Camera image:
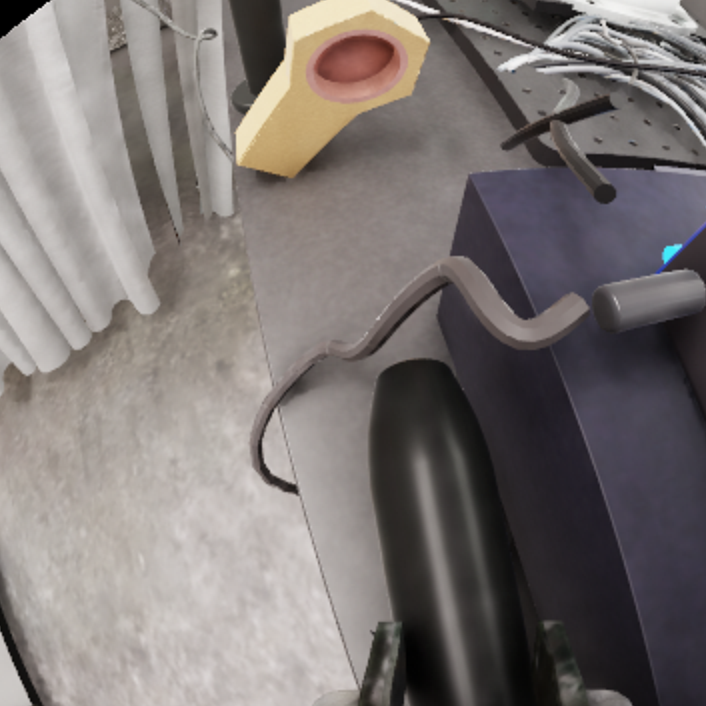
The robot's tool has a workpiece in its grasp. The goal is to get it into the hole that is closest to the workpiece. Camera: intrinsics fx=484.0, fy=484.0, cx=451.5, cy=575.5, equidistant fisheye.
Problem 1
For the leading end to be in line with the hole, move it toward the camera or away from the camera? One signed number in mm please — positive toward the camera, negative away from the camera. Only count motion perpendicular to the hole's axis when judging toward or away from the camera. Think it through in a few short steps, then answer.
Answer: Leading end at [412, 374], hole at [357, 67]
Gap along the axis ≈ 152.4 mm
Pushed straight in, it lands at [341, 102]
Its miss has a component of 29.3 px away from the camera
Scale that way ≈ 1.57 px/mm
Offset = 29.3 / 1.57 = 18.7 mm
Answer: 18.7
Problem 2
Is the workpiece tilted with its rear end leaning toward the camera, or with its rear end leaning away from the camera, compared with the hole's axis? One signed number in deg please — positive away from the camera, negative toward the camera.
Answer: -7
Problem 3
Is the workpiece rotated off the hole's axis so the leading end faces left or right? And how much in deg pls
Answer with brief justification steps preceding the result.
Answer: Leading end at [412, 374]
50 mm back along its center line: [438, 519]
If it were straight, that would be at [448, 519]
The difference has a component of 9.0 px left
At about 3.21 px/mm, that's 9.0 / 3.21 = 2.8 mm
Its rear end leans asin(2.8 / 50) = 3° that way, so its leading end points right
Answer: Right, 3 degrees
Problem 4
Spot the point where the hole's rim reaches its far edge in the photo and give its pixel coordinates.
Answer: [364, 96]
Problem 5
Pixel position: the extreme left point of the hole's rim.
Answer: [314, 79]
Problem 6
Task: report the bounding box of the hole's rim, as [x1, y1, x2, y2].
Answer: [313, 35, 400, 98]
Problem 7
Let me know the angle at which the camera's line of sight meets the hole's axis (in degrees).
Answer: 33 degrees
